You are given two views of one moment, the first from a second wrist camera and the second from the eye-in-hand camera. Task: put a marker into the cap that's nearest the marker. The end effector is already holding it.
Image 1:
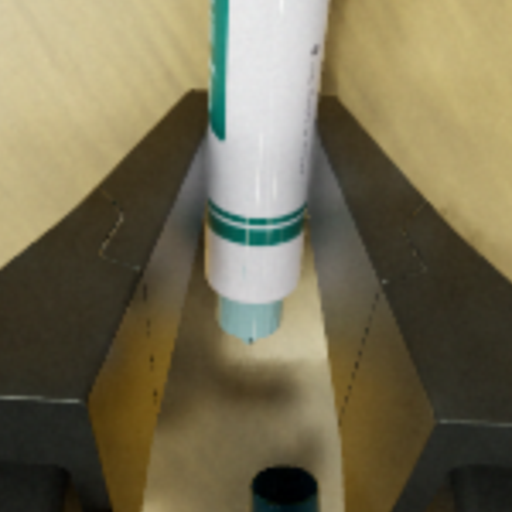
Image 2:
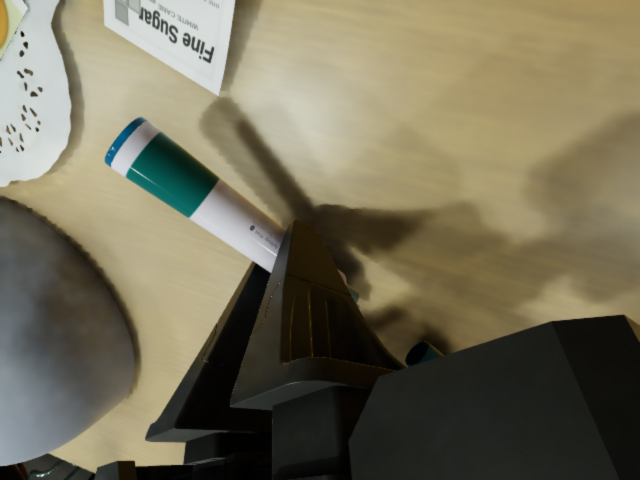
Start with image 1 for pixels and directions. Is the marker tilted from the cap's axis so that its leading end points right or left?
left
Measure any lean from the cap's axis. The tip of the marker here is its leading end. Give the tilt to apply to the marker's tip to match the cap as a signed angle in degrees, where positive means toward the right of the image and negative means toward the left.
+4°
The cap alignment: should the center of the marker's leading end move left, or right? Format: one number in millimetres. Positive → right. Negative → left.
+6
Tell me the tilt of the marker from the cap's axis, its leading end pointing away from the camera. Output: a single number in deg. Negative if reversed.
+15
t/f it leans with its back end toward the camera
true
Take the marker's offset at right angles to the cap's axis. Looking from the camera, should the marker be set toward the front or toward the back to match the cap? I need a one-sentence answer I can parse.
It should be set toward the front.
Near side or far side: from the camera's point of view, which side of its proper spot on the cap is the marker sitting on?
Far side
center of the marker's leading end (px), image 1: (248, 342)
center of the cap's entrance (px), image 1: (284, 484)
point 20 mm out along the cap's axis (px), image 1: (282, 393)
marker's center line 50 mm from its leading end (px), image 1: (262, 97)
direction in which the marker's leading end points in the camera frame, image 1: [-0.03, 0.86, 0.52]
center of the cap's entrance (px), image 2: (416, 353)
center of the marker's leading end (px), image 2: (358, 309)
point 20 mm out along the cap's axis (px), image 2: (383, 322)
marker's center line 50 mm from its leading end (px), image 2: (267, 243)
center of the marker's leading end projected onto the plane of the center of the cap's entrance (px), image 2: (406, 355)
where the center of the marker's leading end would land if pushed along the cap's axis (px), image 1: (252, 479)
